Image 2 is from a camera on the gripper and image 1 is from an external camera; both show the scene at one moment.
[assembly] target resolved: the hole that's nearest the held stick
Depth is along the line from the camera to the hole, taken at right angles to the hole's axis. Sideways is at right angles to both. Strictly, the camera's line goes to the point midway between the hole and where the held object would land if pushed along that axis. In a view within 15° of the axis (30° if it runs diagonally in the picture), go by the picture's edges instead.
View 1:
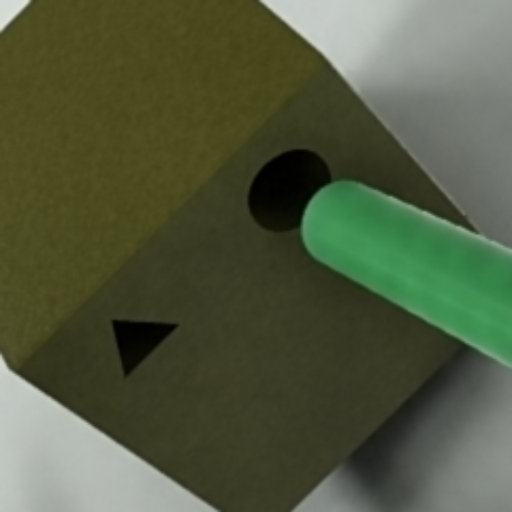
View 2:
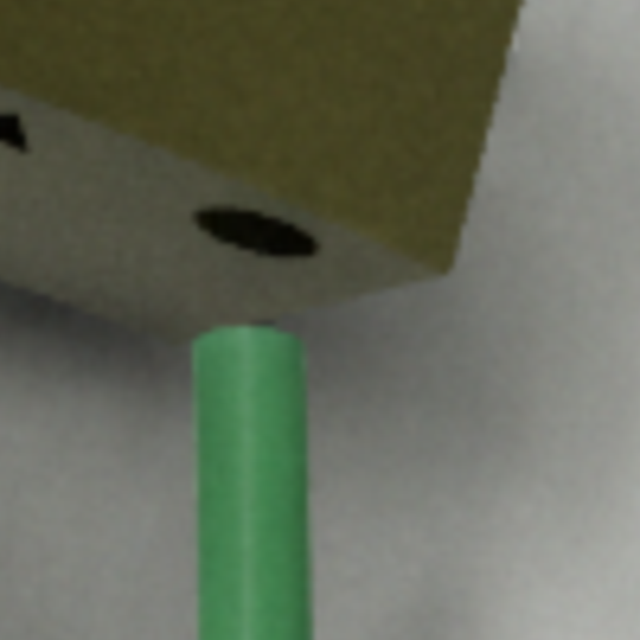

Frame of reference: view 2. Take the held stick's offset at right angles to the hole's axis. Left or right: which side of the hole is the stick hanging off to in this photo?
right
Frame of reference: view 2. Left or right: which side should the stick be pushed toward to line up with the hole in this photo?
left
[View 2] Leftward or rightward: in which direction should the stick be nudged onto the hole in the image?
Leftward
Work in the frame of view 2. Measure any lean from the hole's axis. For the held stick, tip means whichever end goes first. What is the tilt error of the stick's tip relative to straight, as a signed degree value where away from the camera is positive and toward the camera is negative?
+8°
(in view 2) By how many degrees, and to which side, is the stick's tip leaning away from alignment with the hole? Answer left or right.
14 degrees, left
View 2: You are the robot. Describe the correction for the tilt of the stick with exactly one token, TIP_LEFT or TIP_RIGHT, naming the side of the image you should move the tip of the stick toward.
TIP_RIGHT
